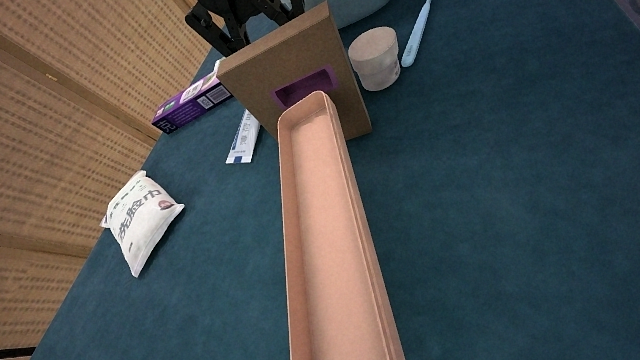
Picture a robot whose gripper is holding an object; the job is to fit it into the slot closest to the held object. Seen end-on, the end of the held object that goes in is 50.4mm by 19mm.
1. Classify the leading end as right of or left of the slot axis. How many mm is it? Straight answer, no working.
Right, 0.5 mm
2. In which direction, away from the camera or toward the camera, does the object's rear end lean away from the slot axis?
Toward
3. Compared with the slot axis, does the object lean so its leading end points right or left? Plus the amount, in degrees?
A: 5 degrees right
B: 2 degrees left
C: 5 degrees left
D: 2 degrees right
C
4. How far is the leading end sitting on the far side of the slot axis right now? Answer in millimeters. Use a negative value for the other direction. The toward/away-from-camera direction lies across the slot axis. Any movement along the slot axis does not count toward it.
+4.5
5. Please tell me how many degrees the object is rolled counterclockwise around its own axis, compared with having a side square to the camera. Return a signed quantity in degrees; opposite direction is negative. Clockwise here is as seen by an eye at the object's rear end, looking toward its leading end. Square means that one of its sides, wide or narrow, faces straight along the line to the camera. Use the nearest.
+29
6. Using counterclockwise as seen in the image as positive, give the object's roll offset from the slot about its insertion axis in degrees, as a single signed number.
8
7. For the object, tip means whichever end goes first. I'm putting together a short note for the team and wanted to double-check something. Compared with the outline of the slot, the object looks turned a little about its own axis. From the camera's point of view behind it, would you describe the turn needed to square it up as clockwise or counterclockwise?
Clockwise
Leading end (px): (304, 107)
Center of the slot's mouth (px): (304, 89)
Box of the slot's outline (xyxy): [273, 67, 334, 107]
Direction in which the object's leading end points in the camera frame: [-0.14, -0.83, 0.54]
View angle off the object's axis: 39 degrees
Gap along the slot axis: 18.8 mm
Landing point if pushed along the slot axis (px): (304, 93)
